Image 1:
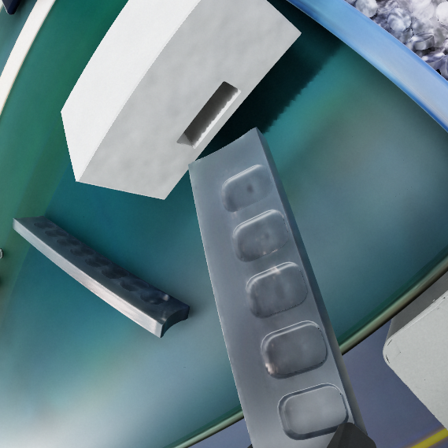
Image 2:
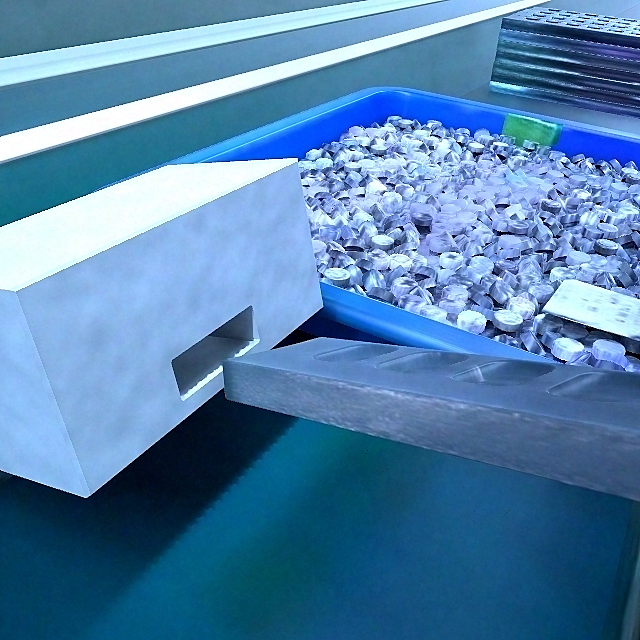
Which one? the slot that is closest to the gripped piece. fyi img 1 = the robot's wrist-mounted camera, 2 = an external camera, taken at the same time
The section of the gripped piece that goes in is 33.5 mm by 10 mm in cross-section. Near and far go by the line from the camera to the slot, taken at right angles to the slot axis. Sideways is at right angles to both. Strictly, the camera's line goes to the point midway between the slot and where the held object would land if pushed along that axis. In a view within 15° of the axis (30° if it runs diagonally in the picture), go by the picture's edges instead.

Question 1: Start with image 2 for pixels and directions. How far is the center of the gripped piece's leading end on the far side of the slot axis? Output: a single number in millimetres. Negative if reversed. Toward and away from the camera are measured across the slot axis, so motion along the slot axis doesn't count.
-1.9

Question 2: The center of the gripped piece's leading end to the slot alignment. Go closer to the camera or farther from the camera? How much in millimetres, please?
1.9 mm farther

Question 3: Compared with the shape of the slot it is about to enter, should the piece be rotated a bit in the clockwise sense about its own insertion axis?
No

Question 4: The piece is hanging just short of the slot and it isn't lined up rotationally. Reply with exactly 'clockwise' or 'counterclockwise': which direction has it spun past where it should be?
clockwise

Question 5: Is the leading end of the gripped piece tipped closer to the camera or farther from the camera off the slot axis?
Farther

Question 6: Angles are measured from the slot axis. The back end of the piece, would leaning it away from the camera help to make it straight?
Yes

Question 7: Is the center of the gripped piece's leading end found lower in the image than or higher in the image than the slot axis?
Lower
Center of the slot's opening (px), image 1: [208, 116]
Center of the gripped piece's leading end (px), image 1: [226, 151]
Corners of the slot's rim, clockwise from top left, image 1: [223, 80], [241, 91], [194, 149], [175, 142]
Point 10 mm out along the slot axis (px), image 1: [217, 129]
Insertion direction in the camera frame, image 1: [-0.49, -0.70, 0.52]
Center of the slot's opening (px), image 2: [219, 350]
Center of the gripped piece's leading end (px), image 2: [275, 366]
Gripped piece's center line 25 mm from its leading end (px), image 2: [344, 377]
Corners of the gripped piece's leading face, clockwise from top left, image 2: [220, 359], [321, 336], [323, 372], [224, 399]
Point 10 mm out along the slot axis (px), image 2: [247, 354]
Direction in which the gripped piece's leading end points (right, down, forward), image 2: [-0.68, -0.06, 0.73]
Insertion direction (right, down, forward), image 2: [-0.85, -0.08, 0.52]
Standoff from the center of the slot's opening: 21.1 mm
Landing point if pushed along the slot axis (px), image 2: [213, 357]
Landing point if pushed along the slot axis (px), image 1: [205, 121]
